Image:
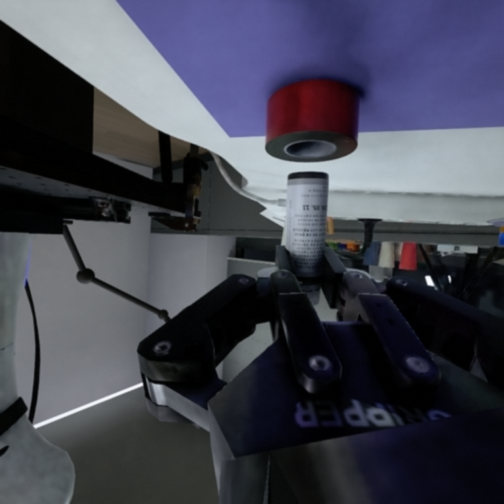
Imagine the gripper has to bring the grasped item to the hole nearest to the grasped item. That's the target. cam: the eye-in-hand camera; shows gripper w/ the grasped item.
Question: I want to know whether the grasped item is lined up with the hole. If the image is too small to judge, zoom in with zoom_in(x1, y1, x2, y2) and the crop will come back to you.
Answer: zoom_in(220, 130, 440, 350)
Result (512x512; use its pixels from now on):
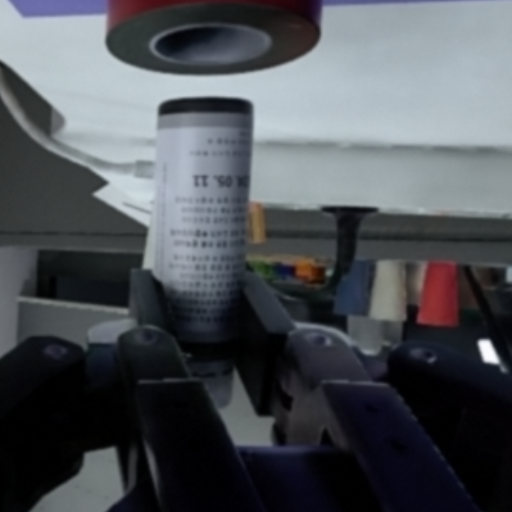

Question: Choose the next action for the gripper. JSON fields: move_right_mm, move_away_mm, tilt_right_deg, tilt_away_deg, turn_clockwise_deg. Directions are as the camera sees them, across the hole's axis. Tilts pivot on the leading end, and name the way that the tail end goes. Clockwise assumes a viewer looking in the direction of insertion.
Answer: {"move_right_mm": 0.1, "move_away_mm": -0.1, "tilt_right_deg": -1, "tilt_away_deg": -8, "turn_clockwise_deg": 0}

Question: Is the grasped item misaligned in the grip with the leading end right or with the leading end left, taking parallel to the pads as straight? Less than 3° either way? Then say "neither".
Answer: neither
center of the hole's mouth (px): (209, 46)
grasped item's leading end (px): (205, 101)
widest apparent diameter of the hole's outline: 111 px
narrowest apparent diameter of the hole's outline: 37 px
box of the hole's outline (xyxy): [155, 26, 265, 62]
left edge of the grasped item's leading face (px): (158, 102)
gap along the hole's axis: 14 mm
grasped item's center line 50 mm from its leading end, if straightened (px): (193, 300)
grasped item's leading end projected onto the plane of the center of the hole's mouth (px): (208, 46)
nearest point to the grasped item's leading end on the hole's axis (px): (206, 101)
